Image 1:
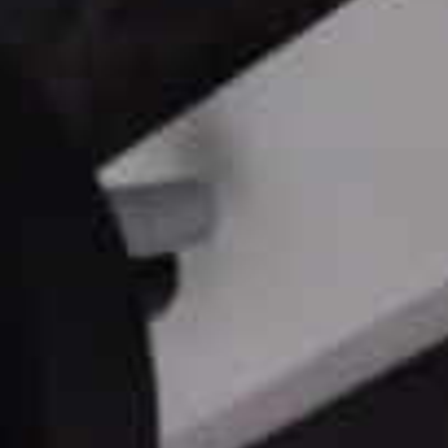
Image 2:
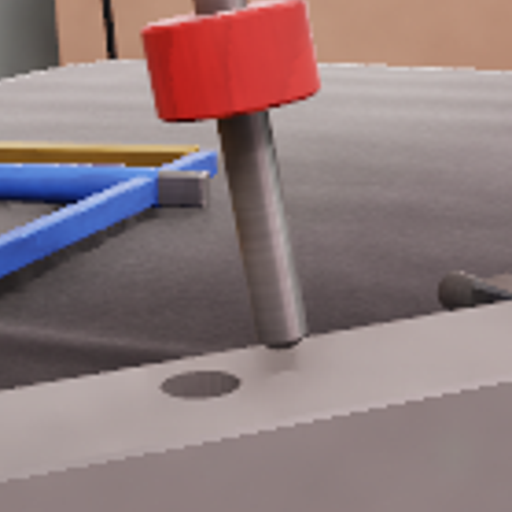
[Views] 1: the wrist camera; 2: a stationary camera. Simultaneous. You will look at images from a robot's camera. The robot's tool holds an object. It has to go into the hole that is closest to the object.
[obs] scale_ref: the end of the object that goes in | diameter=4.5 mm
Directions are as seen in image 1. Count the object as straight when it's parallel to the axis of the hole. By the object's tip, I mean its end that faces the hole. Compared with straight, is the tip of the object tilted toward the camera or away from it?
The tip is tilted 7.1° toward the camera.

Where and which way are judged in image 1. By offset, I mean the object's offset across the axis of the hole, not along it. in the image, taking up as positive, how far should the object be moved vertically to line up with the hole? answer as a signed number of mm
-2.8 mm

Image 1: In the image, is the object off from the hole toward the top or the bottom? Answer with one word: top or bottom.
top

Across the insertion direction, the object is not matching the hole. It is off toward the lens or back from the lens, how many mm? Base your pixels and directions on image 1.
Toward the lens, 7.6 mm.
